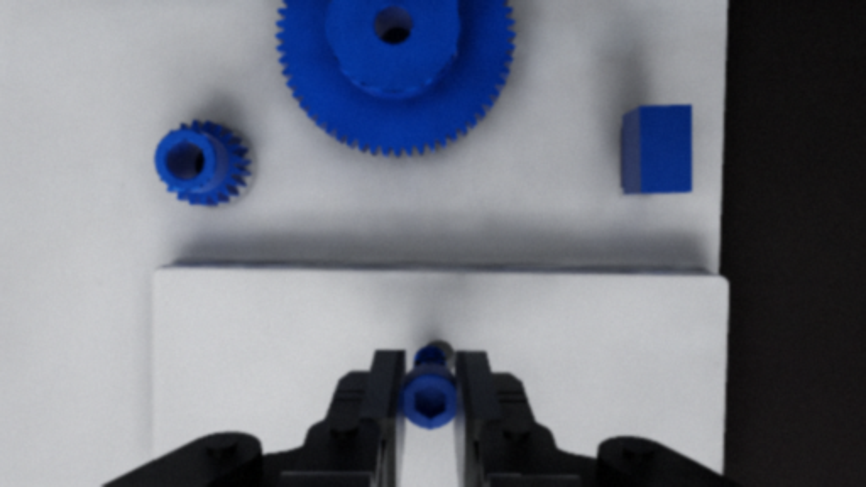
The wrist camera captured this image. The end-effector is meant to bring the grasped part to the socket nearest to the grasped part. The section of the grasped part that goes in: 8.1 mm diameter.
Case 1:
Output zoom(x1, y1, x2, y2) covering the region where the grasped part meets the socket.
zoom(350, 300, 520, 470)
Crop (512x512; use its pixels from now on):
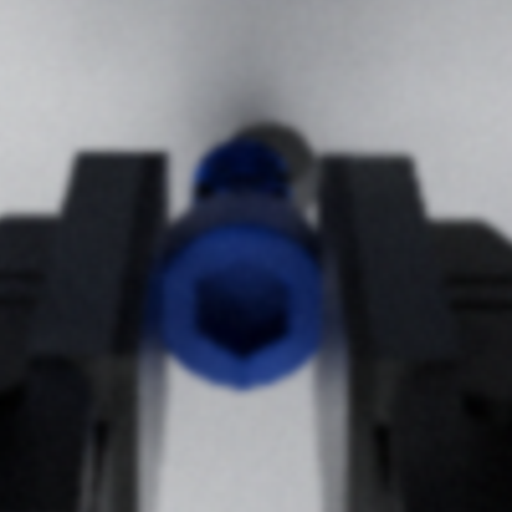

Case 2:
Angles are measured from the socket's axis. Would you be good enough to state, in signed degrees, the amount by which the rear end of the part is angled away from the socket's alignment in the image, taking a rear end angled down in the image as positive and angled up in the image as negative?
+7°

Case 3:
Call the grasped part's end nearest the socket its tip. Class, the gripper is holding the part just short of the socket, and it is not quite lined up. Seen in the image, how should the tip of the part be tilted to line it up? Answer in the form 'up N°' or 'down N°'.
down 7°
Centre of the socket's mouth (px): [268, 175]
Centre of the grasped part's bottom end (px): [240, 183]
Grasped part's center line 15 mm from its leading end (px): [241, 244]
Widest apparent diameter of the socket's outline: 105 px
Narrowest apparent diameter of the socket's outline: 102 px
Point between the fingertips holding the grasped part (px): [240, 315]

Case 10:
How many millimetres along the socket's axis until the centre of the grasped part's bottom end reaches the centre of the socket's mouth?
Can't tell exactly when looking along the axis: roughly 0 to 11 mm. A side view would settle it.
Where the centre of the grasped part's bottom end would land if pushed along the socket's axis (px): [241, 175]
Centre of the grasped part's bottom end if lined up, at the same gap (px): [268, 182]
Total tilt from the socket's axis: 7°
